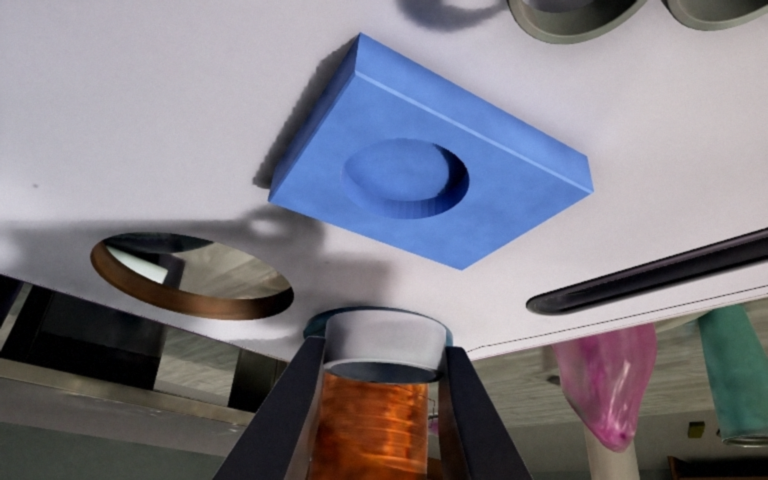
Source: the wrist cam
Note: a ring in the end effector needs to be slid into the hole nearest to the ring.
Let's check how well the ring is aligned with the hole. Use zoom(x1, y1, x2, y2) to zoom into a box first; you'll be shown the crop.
zoom(190, 80, 570, 460)
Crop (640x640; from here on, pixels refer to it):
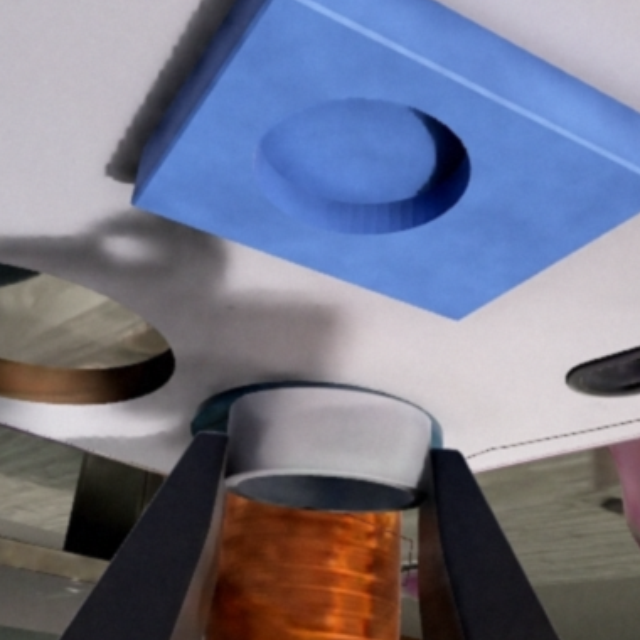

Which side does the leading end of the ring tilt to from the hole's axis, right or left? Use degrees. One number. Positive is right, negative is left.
0

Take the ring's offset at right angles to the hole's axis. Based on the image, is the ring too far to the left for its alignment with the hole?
Yes

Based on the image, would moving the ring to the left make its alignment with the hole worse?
Yes

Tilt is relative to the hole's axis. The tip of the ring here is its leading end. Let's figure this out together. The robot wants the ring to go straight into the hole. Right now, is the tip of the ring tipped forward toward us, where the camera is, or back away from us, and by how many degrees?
Forward toward us, 5 degrees.

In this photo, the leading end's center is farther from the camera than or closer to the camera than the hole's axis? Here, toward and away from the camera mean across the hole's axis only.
Farther

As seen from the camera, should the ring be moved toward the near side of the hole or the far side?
near

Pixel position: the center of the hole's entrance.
(360, 174)

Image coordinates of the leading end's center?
(330, 417)

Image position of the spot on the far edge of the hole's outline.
(356, 234)

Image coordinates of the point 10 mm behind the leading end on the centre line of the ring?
(325, 492)

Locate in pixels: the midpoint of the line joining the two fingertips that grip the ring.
(342, 451)

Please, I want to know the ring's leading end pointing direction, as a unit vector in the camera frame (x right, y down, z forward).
[0.07, -0.90, 0.44]

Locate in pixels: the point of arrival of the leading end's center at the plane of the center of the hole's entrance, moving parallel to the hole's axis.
(343, 219)
